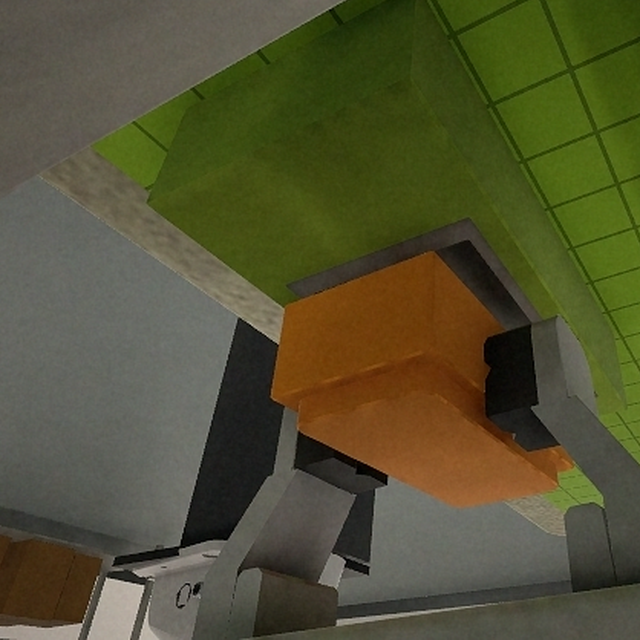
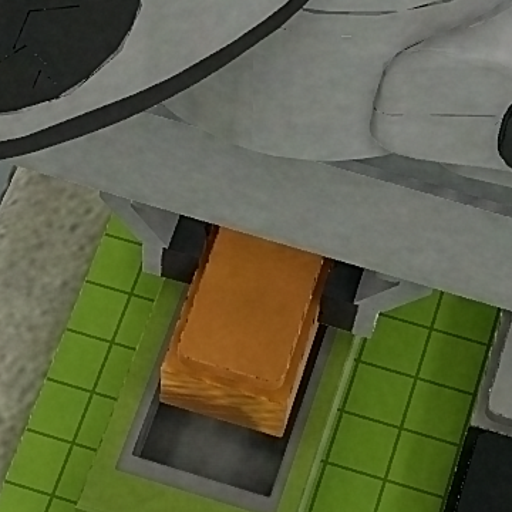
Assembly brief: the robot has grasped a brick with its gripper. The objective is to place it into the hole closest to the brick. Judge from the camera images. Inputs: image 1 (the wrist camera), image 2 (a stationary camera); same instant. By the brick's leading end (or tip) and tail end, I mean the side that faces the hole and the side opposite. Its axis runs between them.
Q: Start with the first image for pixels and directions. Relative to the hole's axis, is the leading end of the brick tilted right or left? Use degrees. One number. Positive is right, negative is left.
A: -1
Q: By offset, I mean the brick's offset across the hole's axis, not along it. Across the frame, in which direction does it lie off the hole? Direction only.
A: left
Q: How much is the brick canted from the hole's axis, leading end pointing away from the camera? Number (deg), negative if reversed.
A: -1
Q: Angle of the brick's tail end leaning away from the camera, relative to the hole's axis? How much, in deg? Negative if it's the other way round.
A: 1
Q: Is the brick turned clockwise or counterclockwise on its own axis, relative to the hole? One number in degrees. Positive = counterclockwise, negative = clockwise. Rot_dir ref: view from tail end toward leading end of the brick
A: 1
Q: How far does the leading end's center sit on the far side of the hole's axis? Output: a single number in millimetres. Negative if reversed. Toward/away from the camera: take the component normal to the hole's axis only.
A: -10
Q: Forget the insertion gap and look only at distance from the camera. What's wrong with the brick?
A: Too close to the camera.
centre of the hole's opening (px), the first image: [465, 349]
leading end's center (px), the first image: [444, 355]
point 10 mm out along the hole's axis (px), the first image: [466, 387]
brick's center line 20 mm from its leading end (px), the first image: [445, 444]
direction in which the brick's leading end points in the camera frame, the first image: [-0.04, -0.83, 0.56]
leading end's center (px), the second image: [257, 311]
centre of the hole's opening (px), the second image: [241, 361]
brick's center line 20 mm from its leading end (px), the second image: [261, 274]
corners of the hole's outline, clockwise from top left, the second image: [214, 234], [345, 272], [269, 497], [131, 455]
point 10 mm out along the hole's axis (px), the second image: [243, 342]
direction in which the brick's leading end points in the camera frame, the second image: [-0.02, 0.43, 0.90]
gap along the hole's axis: 8 mm
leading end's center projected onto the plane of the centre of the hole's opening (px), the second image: [255, 326]
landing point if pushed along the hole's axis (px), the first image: [444, 326]
